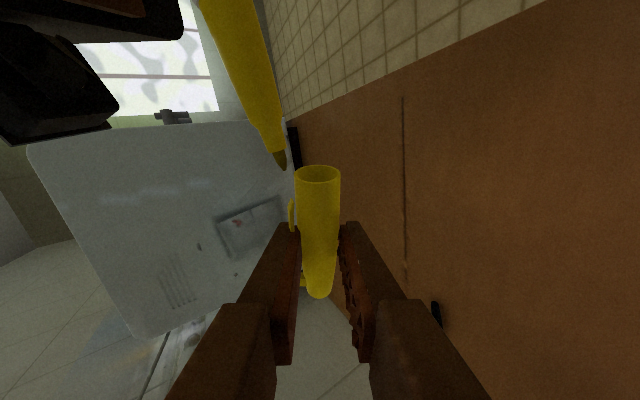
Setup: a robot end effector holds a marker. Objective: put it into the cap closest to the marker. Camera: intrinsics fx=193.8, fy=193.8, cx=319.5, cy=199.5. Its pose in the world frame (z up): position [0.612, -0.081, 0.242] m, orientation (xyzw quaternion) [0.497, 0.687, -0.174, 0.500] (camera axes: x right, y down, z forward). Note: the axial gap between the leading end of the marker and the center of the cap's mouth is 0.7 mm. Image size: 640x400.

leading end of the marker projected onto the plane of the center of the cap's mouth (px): (285, 172)
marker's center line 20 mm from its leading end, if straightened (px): (275, 88)

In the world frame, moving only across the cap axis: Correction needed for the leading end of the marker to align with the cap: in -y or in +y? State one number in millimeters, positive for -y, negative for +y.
-5.2
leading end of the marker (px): (284, 170)

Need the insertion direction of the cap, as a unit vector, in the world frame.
[1.00, 0.00, -0.02]
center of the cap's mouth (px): (317, 173)

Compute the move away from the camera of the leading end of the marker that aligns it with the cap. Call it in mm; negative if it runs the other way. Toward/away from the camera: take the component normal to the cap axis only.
-1.6
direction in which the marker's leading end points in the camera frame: [0.24, 0.86, 0.46]

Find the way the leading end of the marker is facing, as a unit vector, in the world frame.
[0.97, 0.16, -0.19]

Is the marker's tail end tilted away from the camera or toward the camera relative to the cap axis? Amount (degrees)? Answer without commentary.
5 deg away

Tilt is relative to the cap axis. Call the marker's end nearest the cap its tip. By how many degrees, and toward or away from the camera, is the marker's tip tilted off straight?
5 degrees, toward the camera.
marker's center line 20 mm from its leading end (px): (257, 91)

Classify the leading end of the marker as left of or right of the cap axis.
left

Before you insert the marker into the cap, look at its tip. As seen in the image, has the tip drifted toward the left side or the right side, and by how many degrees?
The right side, 13 degrees
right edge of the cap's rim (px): (337, 172)
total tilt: 14 deg
